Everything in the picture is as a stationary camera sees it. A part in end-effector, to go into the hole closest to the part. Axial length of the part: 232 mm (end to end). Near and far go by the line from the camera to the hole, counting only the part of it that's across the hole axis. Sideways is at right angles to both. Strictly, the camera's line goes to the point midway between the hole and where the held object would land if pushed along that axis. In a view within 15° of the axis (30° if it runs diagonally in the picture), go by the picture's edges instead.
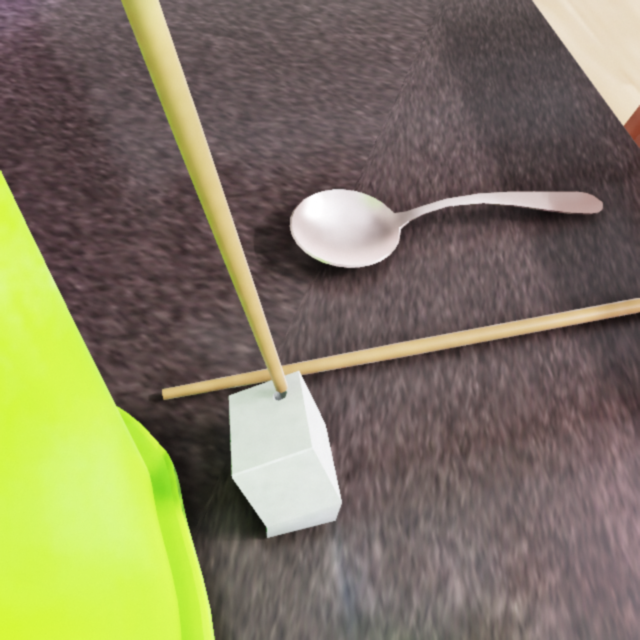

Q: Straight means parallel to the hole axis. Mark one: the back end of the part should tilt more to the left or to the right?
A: left
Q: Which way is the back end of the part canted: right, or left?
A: It's canted right.
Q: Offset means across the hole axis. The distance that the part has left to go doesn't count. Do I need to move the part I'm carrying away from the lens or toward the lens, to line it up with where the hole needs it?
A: I need to move it toward the lens.
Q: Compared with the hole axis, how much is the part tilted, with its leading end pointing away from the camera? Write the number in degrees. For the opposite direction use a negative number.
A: 13
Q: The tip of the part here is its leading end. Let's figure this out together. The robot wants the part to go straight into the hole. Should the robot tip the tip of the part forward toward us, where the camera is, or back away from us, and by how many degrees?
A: Forward toward us, 13 degrees.
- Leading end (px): [281, 387]
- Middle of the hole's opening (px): [279, 394]
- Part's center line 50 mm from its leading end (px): [246, 292]
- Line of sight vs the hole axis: 48 degrees
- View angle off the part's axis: 37 degrees
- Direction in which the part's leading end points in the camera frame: [0.16, 0.64, 0.75]
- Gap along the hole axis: 1.7 mm
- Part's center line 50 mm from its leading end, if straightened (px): [223, 278]
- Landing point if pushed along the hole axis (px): [283, 390]
